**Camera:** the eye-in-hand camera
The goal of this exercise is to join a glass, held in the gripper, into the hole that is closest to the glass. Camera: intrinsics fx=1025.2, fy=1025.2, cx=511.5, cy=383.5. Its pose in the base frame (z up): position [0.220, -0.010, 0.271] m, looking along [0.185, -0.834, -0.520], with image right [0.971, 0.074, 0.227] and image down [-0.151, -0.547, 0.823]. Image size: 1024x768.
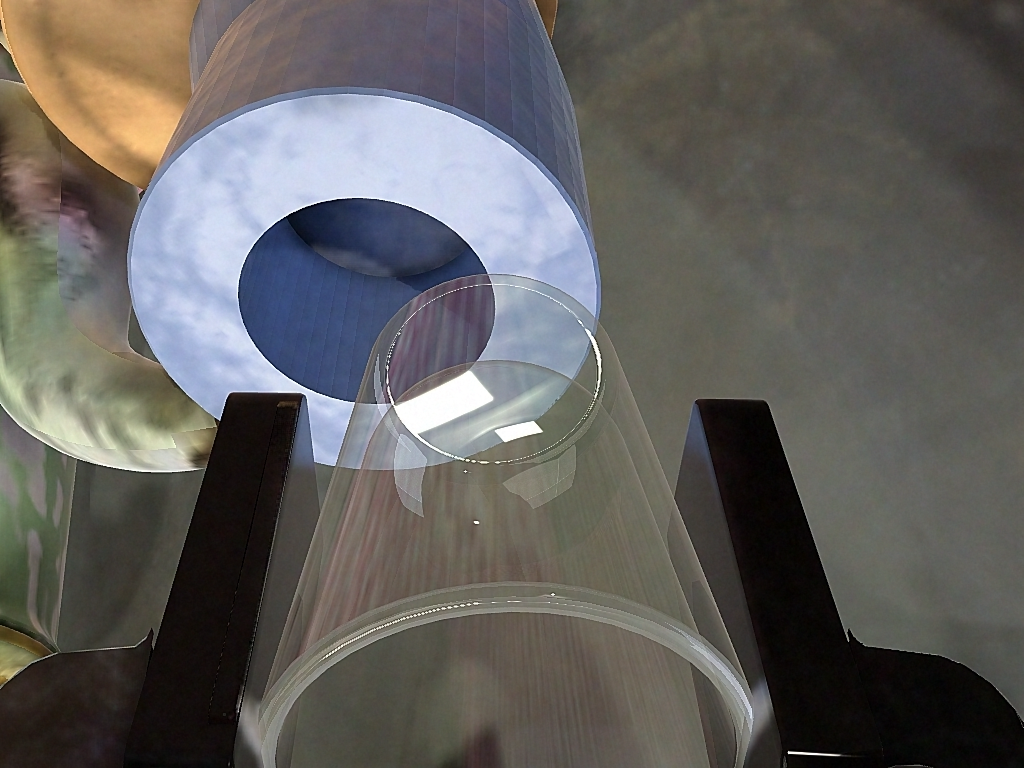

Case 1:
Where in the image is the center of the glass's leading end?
[492, 378]
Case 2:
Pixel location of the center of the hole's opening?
[367, 309]
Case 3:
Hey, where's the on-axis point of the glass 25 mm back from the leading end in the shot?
[497, 512]
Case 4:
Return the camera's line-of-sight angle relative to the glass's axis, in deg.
33
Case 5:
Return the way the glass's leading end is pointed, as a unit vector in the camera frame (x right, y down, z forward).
[-0.04, -0.54, 0.84]
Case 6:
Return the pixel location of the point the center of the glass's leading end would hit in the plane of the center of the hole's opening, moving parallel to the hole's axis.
[491, 271]
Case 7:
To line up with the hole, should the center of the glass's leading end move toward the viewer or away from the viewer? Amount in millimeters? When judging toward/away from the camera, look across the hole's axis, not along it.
8 mm away
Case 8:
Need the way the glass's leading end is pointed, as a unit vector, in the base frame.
[0.20, -0.40, -0.89]
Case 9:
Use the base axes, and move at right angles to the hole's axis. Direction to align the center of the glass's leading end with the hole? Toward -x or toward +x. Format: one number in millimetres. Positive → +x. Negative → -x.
-17
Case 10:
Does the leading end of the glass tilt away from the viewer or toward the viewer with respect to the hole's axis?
Away
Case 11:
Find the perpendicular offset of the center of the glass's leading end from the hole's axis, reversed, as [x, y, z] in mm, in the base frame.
[-17.1, -7.1, -1.9]
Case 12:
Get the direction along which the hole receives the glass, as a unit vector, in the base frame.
[0.22, -0.27, -0.94]
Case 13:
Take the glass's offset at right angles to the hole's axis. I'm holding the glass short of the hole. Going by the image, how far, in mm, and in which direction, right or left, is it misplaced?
17 mm, right
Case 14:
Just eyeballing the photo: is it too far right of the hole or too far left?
It's too far right.
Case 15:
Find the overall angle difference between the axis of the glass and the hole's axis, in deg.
8
